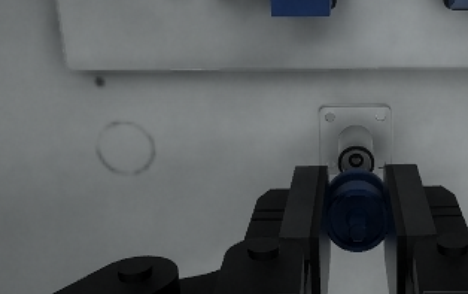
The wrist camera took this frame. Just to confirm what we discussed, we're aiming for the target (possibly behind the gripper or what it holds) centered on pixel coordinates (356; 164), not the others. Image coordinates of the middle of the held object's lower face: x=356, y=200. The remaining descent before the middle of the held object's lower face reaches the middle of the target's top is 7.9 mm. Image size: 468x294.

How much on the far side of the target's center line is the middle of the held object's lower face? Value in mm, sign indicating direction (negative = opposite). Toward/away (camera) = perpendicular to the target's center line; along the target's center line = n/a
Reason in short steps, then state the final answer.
Leading end at x=356, y=200, target at x=356, y=164
Gap along the axis ≈ 7.9 mm
Pushed straight on, it lands at x=356, y=185
Its miss has a component of 21.7 px away from the camera
Scale that way ≈ 4.06 px/mm
Offset = 21.7 / 4.06 = 5.3 mm
Answer: 5.3
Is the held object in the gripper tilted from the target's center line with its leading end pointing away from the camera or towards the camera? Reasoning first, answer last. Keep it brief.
If it were straight, the held object would be seen about 24° from end-on
It's seen about 16° from end-on
Its back end leans 24 - 16 = 8° towards the camera, so its leading end points away from the camera
Answer: Away
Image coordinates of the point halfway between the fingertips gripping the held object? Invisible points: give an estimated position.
x=357, y=221
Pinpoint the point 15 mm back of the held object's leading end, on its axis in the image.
x=357, y=221
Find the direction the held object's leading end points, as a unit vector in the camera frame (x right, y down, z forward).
[-0.02, -0.21, 0.98]
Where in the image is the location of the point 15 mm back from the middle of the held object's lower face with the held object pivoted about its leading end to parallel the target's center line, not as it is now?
x=357, y=231
